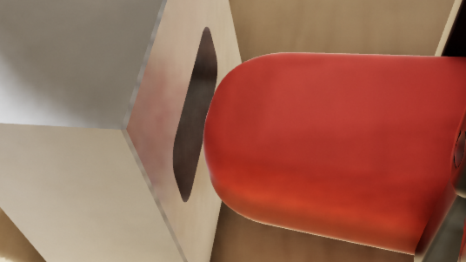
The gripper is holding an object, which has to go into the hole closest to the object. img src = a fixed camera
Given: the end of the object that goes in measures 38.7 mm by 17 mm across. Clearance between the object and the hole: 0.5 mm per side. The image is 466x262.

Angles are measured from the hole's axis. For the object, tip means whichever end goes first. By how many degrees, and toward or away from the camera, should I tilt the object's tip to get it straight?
2.5 degrees, toward the camera.
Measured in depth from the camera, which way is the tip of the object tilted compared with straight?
Away from the camera
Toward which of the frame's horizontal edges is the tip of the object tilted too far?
Toward the top edge
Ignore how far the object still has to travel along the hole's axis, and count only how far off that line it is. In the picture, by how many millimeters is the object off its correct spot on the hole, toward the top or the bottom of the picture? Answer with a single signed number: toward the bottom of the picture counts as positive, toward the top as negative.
+3.3 mm
